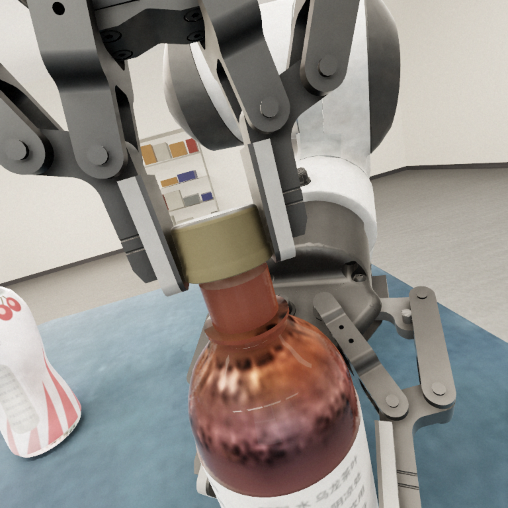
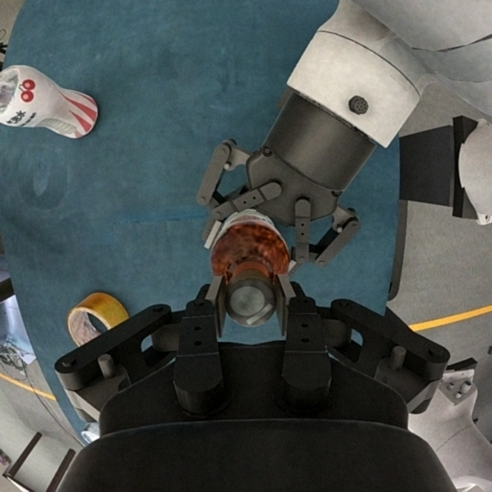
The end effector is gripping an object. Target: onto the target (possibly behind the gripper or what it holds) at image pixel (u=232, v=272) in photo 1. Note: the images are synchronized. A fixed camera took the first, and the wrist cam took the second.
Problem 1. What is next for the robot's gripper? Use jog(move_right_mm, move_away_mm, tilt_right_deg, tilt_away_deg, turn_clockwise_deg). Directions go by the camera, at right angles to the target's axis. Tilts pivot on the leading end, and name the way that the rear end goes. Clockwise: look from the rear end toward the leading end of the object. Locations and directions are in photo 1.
jog(0.5, 2.5, 0, -5, 0)
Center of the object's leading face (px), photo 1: (229, 265)
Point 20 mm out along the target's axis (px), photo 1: (216, 218)
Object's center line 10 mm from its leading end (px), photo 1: (220, 238)
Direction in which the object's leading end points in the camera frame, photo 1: [0.27, 0.94, 0.20]
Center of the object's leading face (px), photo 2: (250, 293)
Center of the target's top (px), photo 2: (250, 287)
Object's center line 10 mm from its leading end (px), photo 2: (250, 299)
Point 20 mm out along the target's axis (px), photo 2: (251, 301)
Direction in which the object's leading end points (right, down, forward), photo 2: [0.00, -0.14, 0.99]
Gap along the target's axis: 0.0037 m
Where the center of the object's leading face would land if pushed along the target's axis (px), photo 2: (250, 291)
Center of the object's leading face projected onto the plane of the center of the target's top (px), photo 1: (232, 275)

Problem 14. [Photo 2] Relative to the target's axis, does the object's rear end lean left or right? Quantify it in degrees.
0 deg

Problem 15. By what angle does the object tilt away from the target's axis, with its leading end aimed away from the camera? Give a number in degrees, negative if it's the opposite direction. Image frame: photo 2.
5

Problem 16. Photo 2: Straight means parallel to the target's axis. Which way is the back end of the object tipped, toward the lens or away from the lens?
Toward the lens
